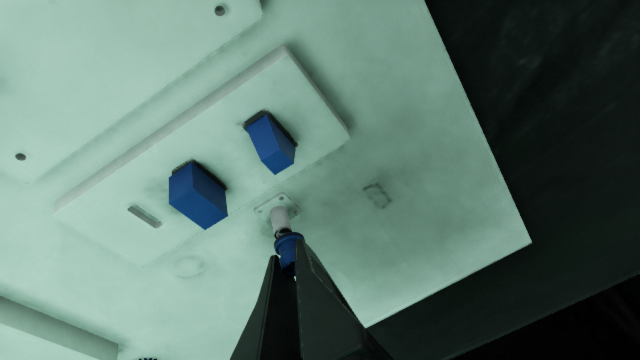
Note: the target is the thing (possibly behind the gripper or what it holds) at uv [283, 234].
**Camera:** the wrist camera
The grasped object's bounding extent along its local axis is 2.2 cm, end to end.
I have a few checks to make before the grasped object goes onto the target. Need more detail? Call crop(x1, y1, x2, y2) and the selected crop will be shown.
crop(240, 190, 340, 290)
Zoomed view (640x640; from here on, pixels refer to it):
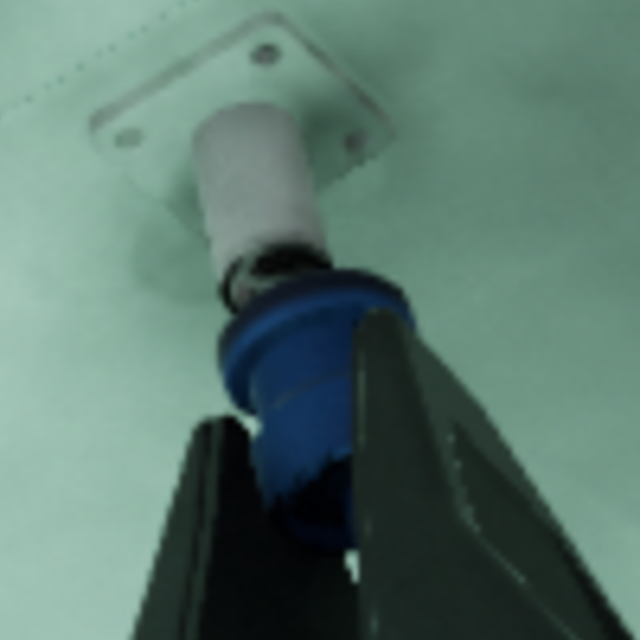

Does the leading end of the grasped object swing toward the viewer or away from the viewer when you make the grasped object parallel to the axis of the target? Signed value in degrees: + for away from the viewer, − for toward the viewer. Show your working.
Leading end at x=312, y=329
10 mm back along its center line: x=347, y=442
If it were straight, that would be at x=337, y=438
The difference has a component of 6.0 px away from the viewer
At about 8.87 px/mm, that's 6.0 / 8.87 = 0.7 mm
Its tail end leans asin(0.7 / 10) = 4° that way, so its leading end points toward the viewer
So: 4

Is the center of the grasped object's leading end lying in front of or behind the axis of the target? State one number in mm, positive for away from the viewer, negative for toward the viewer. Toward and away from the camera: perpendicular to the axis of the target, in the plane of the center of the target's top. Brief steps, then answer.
Leading end at x=312, y=329, target at x=278, y=287
Gap along the axis ≈ 3.2 mm
Pushed straight on, it lands at x=304, y=295
Its miss has a component of 14.4 px away from the viewer
Scale that way ≈ 9.02 px/mm
Offset = 14.4 / 9.02 = 1.6 mm
So: 1.6
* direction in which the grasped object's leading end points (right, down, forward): [-0.28, -0.70, 0.66]
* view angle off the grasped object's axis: 55°
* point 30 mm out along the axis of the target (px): x=356, y=633
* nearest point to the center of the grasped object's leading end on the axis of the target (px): x=285, y=320
